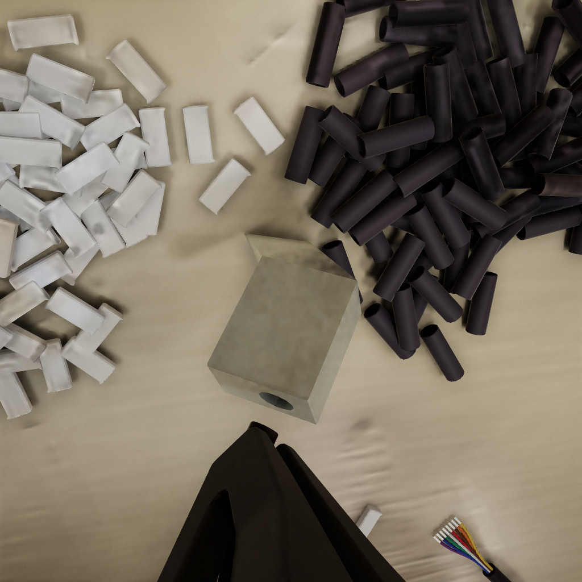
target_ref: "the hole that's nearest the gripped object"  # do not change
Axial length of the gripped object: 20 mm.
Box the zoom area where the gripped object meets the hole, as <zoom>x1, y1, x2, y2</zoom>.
<zoom>230, 360, 330, 460</zoom>
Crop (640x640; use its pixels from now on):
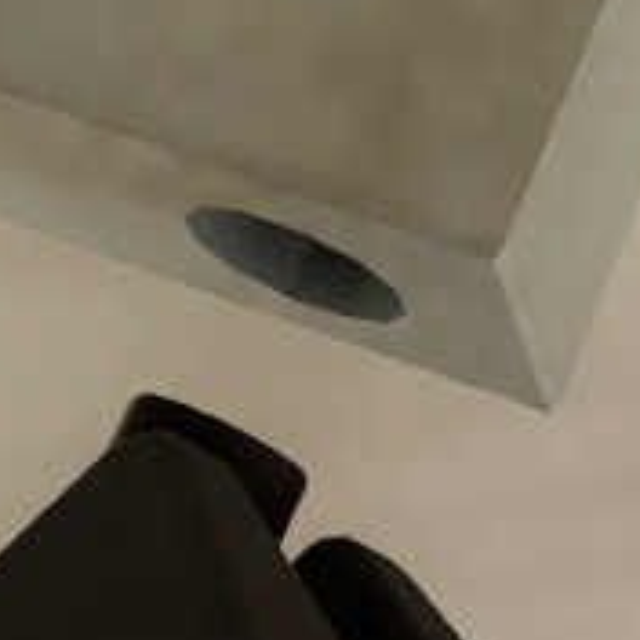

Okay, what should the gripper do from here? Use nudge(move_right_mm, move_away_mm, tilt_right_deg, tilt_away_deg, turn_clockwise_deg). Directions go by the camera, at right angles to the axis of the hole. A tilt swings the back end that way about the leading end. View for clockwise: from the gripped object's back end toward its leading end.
nudge(-0.1, 4.6, 2, -4, 0)

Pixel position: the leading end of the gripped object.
(222, 435)

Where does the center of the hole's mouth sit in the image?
(294, 265)

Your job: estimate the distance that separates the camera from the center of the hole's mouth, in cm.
13.8 cm

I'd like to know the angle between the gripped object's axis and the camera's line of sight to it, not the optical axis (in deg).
82

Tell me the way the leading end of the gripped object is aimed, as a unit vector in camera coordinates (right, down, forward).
[0.42, -0.83, 0.36]

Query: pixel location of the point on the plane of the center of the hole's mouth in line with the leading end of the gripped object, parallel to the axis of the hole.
(310, 233)
